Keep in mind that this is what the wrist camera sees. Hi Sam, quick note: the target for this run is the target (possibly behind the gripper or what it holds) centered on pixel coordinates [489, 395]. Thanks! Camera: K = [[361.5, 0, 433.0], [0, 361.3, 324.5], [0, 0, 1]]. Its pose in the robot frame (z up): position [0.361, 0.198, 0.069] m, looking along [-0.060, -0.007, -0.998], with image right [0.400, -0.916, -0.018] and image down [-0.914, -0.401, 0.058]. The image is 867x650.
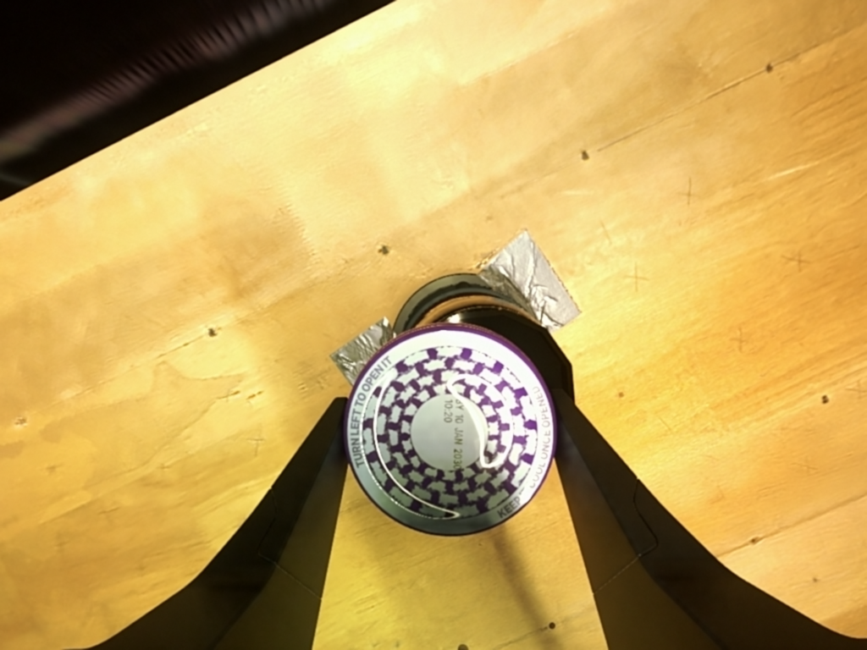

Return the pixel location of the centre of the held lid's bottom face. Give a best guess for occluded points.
[449, 425]
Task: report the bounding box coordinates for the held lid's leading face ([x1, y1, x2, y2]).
[346, 322, 553, 527]
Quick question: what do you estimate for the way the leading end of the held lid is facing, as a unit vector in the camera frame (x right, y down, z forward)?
[0.03, -0.03, 1.00]
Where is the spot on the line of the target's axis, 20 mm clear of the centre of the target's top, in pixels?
[498, 412]
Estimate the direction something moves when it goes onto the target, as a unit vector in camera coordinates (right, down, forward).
[0.02, -0.06, 1.00]
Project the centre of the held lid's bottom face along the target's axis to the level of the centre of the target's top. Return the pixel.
[448, 417]
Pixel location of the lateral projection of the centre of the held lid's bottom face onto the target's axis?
[492, 401]
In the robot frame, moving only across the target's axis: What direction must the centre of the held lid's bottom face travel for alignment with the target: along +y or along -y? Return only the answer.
-y
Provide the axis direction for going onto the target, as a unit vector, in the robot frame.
[0.00, 0.00, -1.00]
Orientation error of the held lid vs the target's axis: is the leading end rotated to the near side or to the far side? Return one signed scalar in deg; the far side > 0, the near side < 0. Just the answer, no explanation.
1
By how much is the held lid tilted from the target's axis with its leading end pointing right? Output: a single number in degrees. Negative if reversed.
0
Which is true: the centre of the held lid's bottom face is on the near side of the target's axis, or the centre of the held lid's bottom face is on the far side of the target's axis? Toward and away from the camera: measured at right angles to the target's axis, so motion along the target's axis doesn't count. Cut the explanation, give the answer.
far side
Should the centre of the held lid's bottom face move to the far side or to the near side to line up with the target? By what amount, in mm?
3.8 mm to the near side
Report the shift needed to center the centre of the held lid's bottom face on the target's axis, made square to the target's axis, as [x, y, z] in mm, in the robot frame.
[12.9, -9.8, 0.0]
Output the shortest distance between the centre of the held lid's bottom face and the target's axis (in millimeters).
16.2
